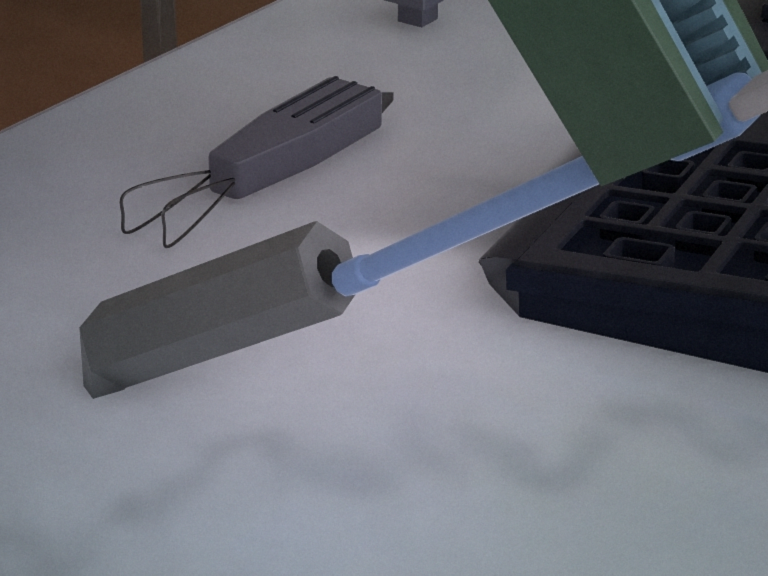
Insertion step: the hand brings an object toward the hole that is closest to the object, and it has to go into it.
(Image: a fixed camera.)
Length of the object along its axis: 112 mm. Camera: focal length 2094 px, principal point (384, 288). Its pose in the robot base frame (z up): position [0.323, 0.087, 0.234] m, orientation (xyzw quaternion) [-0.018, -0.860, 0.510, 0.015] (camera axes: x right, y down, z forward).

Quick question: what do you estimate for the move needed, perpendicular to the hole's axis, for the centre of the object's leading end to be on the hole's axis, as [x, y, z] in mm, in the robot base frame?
[-0.4, -3.6, 2.4]
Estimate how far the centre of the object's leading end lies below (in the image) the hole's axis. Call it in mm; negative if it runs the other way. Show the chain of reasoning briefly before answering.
Leading end at (343, 281), hole at (330, 267)
Gap along the axis ≈ 3.9 mm
Pushed straight in, it lands at (328, 286)
Its miss has a component of 17.7 px down in the image
Scale that way ≈ 5.1 px/mm
Offset = 17.7 / 5.1 = 3.5 mm
=> 3.5
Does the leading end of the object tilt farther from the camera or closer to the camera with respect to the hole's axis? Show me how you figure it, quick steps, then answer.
If it were straight, the object would be seen about 53° from end-on
It's seen about 46° from end-on
Its back end leans 53 - 46 = 7° closer to the camera, so its leading end points farther from the camera
=> farther
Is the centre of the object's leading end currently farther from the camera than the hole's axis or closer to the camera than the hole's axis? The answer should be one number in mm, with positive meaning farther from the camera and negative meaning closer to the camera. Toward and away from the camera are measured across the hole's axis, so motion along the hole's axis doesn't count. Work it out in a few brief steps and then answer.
Leading end at (343, 281), hole at (330, 267)
Gap along the axis ≈ 3.9 mm
Pushed straight in, it lands at (328, 286)
Its miss has a component of 7.8 px closer to the camera
Scale that way ≈ 3.06 px/mm
Offset = 7.8 / 3.06 = 2.5 mm
=> -2.5
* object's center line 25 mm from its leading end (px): (430, 238)
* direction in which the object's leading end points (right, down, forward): [-0.66, 0.32, 0.68]
